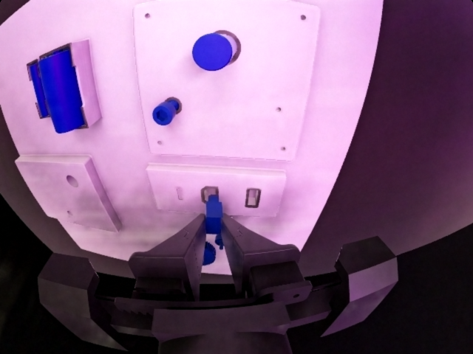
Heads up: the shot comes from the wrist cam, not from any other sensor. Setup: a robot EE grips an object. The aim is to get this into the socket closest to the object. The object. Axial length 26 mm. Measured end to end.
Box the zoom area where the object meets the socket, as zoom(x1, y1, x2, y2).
zoom(170, 170, 270, 270)
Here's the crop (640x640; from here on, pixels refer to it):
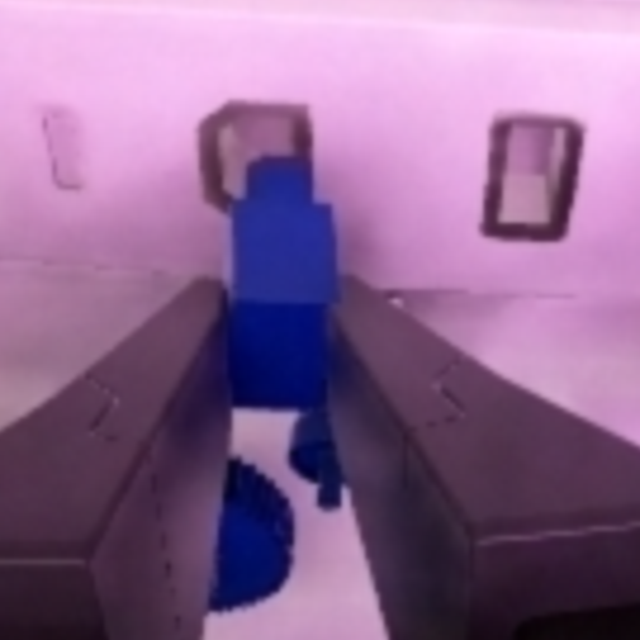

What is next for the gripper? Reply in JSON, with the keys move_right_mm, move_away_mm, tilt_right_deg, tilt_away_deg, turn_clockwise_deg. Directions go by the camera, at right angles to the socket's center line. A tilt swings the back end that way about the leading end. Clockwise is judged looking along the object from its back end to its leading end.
{"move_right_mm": -2.8, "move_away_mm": 0.7, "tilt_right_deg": -8, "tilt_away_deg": 2, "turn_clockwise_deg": 0}

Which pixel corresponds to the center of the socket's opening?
(255, 166)

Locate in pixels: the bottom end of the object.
(271, 200)

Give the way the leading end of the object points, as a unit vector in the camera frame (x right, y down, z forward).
[-0.12, -0.62, 0.78]

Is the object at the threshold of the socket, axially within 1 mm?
no

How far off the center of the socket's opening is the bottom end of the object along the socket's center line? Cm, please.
0.64 cm

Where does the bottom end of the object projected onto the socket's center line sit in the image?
(249, 200)

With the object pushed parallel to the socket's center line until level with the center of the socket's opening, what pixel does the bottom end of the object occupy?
(277, 166)
